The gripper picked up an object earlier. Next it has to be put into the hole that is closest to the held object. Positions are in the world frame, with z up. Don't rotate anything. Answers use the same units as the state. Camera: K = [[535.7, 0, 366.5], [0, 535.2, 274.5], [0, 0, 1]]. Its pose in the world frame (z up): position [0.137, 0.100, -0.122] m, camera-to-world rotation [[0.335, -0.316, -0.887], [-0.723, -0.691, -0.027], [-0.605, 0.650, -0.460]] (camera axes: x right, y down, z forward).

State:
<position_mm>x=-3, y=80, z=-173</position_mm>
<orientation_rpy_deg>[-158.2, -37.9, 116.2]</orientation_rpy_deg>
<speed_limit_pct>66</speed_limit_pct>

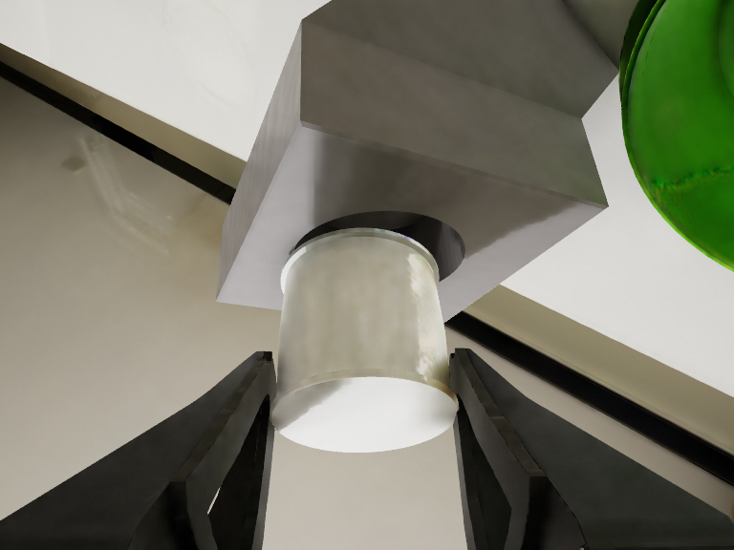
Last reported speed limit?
66%

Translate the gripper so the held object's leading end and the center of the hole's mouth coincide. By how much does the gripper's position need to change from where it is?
x=5, y=0, z=-7
